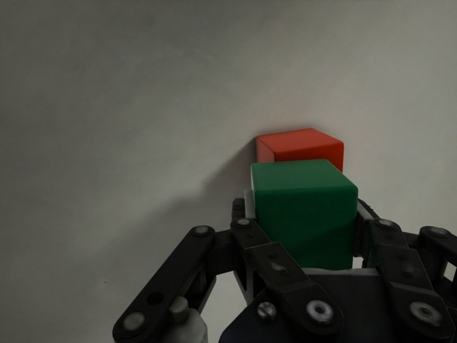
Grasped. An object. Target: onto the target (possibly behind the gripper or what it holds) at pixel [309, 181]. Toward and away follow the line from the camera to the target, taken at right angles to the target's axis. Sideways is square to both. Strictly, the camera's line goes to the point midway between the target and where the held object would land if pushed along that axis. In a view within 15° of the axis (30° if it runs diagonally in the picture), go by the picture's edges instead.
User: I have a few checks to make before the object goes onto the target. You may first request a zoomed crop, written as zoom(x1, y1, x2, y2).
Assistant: zoom(170, 70, 400, 300)
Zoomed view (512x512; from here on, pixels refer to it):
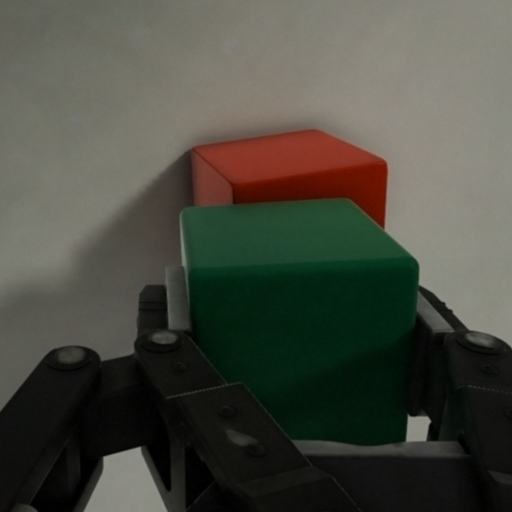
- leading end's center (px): (264, 281)
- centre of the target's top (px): (311, 247)
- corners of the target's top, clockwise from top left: (232, 184), (390, 160), (381, 302), (238, 328)
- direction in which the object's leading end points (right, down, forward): [0.05, -0.31, 0.95]
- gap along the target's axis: 6.0 mm
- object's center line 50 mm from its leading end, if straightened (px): (344, 377)
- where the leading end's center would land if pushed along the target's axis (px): (257, 272)
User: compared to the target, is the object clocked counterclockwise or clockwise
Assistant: clockwise
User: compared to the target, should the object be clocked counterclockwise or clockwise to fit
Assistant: counterclockwise
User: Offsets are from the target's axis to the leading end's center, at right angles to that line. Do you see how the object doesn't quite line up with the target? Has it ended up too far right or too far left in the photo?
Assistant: It's ended up too far left.
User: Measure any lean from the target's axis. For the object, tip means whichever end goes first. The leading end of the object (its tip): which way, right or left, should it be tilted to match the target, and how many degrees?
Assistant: Left, 6°
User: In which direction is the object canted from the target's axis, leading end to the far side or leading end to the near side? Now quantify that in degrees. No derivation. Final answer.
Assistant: far side, 10 degrees
